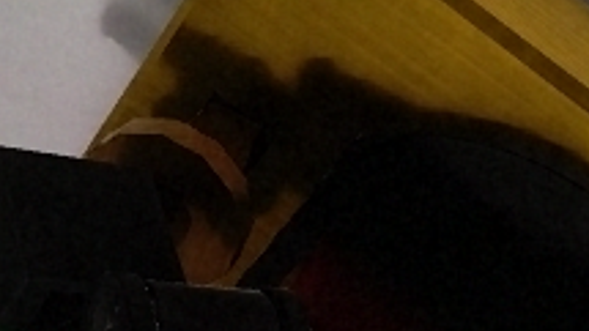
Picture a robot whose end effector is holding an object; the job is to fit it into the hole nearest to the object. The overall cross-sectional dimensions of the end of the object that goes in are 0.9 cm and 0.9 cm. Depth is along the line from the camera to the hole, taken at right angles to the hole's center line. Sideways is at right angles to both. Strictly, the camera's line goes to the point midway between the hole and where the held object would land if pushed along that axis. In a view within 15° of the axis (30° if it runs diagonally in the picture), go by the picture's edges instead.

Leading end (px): [231, 131]
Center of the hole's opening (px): [225, 140]
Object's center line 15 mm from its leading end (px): [192, 175]
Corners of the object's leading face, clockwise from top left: [216, 98], [263, 123], [246, 164], [201, 140]
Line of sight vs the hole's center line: 34°
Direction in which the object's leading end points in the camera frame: [0.41, -0.41, 0.81]
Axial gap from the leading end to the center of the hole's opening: 1.8 mm
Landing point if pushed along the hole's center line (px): [236, 126]

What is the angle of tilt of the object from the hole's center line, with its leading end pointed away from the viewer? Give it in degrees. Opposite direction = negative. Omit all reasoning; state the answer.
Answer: 0

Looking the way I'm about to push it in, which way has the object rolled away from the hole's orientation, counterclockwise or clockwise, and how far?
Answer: Counterclockwise, 13°.

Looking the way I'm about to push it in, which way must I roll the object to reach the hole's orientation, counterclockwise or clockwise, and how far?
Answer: Clockwise, 13°.

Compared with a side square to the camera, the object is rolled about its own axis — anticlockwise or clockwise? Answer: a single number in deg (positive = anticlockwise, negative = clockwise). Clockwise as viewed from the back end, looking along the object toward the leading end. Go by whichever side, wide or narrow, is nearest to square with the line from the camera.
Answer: 17

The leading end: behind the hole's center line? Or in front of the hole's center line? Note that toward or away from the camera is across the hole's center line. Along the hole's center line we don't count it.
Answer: In front
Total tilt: 0°
